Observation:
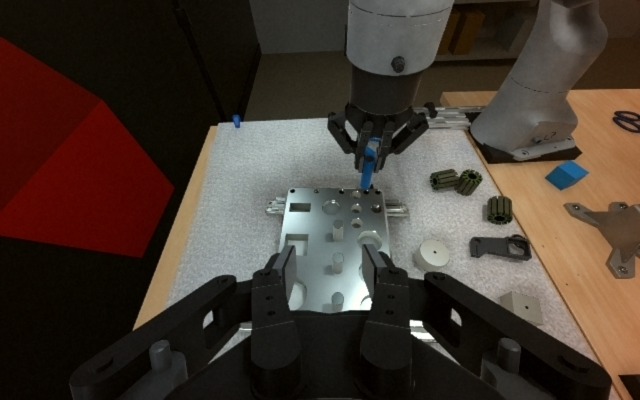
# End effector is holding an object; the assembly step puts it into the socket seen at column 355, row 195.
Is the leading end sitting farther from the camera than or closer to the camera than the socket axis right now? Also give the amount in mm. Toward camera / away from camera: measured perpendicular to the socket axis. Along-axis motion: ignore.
Hard to tell from this view: probably between 3 mm farther and 13 mm farther. I'd look again from closer, or from another side.

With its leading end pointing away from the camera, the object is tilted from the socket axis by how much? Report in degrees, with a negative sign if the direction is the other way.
-0.8

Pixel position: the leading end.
x=364, y=185

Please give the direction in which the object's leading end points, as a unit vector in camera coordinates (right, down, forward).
[0.04, 0.60, 0.80]

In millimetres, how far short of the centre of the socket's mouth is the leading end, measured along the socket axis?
Can't tell exactly from this far: about 0 to 39 mm. A closer look would help.

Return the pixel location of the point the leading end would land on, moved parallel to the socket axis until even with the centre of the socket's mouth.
x=363, y=194

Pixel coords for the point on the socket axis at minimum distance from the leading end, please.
x=356, y=186
